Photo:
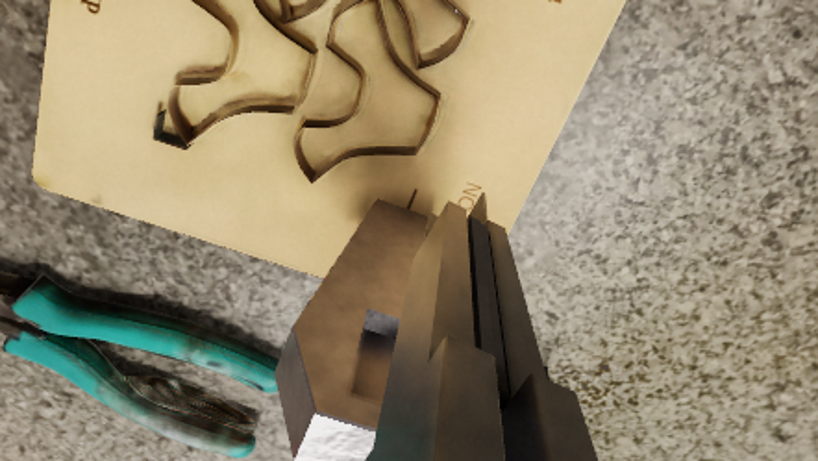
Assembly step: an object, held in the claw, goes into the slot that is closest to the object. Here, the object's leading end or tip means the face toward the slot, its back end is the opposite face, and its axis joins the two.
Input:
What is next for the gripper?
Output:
Swing the object's back end 5° to the left and 12° toward the viewer, pivoting on its leading end. Turn it 6° anticlockwise, as seen from its back end. Shift the object 2.6 mm to the left. Then slide it straight in.
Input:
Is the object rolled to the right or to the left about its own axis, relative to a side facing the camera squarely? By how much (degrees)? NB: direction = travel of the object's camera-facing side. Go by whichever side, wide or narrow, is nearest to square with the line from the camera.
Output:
Right, 10°
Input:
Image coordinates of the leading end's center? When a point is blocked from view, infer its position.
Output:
[442, 245]
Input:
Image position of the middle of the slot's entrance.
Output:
[379, 353]
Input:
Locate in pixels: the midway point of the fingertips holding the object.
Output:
[458, 246]
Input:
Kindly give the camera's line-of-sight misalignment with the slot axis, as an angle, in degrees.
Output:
44°
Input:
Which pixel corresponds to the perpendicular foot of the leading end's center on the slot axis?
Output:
[432, 239]
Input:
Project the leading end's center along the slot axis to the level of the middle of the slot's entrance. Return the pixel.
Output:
[388, 359]
